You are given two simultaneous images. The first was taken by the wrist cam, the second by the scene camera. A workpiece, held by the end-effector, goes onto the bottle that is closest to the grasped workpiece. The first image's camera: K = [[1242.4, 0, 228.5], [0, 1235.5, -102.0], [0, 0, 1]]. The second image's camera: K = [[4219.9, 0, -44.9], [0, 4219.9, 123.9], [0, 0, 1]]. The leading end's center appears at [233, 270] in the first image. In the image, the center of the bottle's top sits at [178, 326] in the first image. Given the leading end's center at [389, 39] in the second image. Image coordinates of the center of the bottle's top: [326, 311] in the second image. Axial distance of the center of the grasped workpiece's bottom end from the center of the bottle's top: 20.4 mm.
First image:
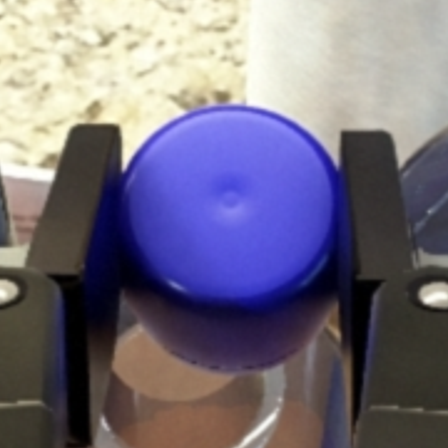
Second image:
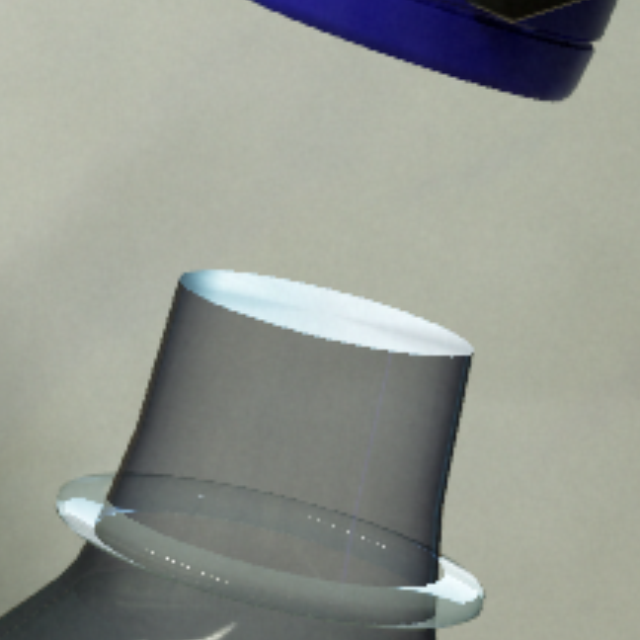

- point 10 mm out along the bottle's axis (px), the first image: [177, 293]
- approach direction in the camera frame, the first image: [-0.01, 0.71, 0.70]
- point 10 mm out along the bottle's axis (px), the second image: [357, 183]
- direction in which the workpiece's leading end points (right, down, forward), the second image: [-0.32, 0.94, 0.14]
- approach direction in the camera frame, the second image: [-0.22, 0.97, 0.13]
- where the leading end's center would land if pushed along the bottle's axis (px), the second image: [327, 295]
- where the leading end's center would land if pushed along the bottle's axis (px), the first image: [231, 339]
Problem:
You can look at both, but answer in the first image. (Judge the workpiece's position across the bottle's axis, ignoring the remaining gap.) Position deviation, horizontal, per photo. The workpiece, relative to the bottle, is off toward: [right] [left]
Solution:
Right
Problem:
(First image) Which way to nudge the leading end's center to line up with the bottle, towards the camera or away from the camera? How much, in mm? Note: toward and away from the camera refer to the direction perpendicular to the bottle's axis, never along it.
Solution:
away, 2.2 mm
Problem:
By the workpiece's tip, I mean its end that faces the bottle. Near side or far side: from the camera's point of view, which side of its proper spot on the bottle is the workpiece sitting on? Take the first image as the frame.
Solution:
Near side
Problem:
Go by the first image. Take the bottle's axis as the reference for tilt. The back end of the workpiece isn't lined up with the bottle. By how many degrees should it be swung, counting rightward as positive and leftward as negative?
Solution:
+1.5°
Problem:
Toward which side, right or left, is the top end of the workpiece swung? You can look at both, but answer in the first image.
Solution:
left
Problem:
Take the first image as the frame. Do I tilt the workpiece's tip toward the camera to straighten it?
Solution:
Yes.
